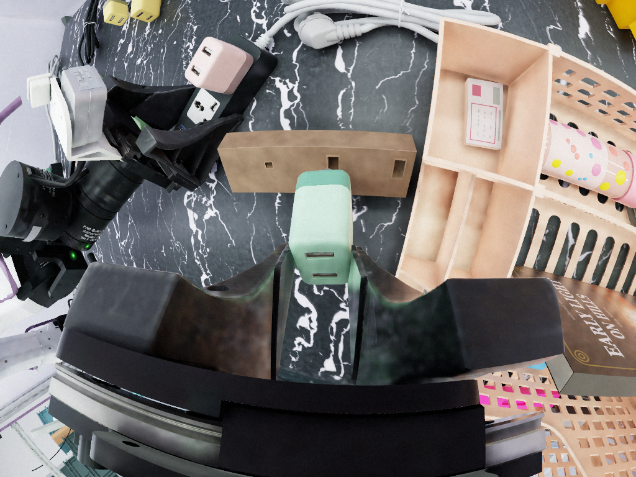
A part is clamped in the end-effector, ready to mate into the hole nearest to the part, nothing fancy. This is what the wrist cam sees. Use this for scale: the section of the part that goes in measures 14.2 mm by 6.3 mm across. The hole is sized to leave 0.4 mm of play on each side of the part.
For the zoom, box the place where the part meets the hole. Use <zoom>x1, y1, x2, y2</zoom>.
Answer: <zoom>260, 100, 440, 280</zoom>
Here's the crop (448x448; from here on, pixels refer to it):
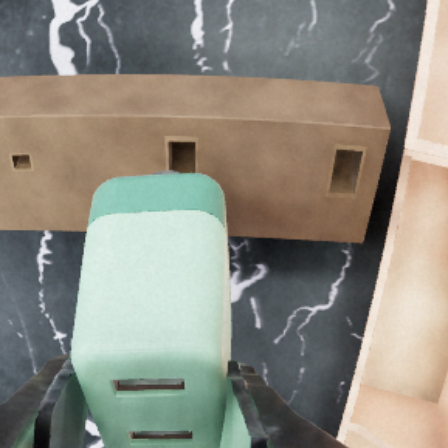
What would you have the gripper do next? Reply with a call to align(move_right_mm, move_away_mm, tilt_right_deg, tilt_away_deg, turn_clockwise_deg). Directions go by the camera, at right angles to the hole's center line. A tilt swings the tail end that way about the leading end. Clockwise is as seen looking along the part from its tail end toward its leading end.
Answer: align(2.4, 8.3, -2, 0, 5)
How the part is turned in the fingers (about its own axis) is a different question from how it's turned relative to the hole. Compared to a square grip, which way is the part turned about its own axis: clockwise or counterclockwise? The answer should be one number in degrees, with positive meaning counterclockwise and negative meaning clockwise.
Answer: +6
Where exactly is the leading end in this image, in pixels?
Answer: (169, 192)
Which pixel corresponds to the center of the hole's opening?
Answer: (182, 163)
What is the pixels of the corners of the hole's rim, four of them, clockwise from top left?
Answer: (168, 141), (195, 141), (195, 185), (169, 184)
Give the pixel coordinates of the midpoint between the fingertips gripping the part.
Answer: (164, 355)
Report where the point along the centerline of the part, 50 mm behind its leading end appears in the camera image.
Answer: (158, 365)
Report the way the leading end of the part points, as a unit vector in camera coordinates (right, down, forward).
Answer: [0.07, -0.80, 0.59]
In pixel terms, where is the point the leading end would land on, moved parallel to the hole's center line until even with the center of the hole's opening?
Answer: (175, 138)
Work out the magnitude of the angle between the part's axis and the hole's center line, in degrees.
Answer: 2°
